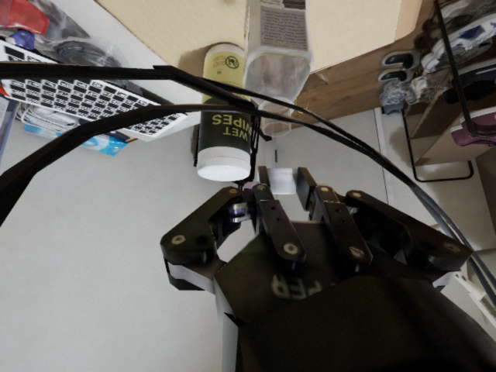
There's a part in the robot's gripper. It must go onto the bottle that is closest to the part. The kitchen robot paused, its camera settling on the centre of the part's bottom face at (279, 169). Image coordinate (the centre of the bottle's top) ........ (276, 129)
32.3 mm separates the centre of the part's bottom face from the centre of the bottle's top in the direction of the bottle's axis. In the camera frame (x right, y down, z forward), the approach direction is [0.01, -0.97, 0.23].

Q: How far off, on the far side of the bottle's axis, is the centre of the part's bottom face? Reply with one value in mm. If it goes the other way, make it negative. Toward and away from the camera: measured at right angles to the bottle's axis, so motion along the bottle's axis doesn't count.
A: 13
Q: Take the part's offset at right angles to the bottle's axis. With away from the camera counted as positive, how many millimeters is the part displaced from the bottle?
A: 13 mm
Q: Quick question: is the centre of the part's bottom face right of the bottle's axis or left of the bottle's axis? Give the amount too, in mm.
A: Right, 2 mm
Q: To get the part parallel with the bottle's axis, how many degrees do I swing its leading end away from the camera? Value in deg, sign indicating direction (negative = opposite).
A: 13.8
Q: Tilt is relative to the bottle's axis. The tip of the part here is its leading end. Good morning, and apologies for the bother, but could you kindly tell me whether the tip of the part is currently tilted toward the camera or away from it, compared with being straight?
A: Toward
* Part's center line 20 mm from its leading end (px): (279, 191)
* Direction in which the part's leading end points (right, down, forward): [0.01, -1.00, -0.01]
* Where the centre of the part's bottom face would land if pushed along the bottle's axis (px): (278, 136)
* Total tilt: 13.9°
